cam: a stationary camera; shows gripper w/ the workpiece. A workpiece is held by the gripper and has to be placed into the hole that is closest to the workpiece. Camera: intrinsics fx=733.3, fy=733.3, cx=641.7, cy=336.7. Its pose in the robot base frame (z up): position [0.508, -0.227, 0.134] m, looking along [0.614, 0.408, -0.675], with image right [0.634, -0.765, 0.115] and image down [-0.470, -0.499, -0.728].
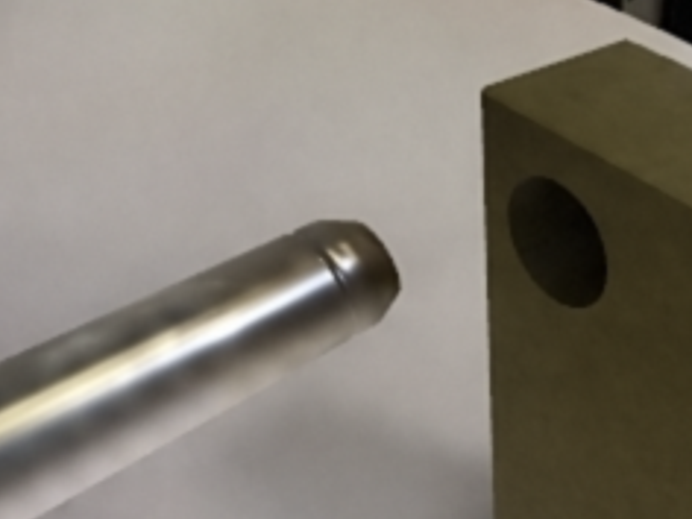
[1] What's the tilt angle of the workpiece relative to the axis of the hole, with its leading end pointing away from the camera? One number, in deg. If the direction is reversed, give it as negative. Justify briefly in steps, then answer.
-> Leading end at (383, 256)
20 mm back along its center line: (165, 354)
If it were straight, that would be at (168, 358)
The difference has a component of 0.6 px further from the camera
At about 2.34 px/mm, that's 0.6 / 2.34 = 0.3 mm
Its tail end leans asin(0.3 / 20) = 1° that way, so its leading end points nearer to the camera
=> -1

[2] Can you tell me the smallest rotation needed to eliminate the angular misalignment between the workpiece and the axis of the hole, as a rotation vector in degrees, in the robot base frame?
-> [0, 0, 1]

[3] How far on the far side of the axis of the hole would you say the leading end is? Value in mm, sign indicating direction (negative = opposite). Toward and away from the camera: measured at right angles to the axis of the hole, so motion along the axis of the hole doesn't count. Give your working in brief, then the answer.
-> Leading end at (383, 256), hole at (555, 244)
Gap along the axis ≈ 17.7 mm
Pushed straight in, it lands at (519, 192)
Its miss has a component of 7.4 px further from the camera
Scale that way ≈ 5.28 px/mm
Offset = 7.4 / 5.28 = 1.4 mm
=> +1.4

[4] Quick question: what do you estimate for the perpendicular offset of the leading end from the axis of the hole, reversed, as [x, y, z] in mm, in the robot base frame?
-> [0.0, -5.7, -4.0]

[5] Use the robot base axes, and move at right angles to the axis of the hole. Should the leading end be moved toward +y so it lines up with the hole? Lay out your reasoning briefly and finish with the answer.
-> Move toward the bottom of the picture ≈ 6.8 mm, along [0.00, -0.69, -0.72]
Move further from the camera ≈ -1.4 mm, along [0.00, 0.72, -0.69]
y: 6.8 × -0.69 + -1.4 × 0.72 = -5.7 mm
=> No

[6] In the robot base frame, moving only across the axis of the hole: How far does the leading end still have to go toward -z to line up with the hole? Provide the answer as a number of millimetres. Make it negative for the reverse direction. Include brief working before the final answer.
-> Move toward the bottom of the picture ≈ 6.8 mm, along [0.00, -0.69, -0.72]
Move further from the camera ≈ -1.4 mm, along [0.00, 0.72, -0.69]
z: 6.8 × -0.72 + -1.4 × -0.69 = -3.9 mm
=> +3.9

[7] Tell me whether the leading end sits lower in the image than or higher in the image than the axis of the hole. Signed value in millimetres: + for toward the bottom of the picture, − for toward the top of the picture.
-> -6.8

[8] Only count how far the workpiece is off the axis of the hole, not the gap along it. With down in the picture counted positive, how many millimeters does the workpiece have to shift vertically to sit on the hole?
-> 6.8 mm

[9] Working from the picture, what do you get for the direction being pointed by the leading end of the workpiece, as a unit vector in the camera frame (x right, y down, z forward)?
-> [0.65, -0.45, 0.61]
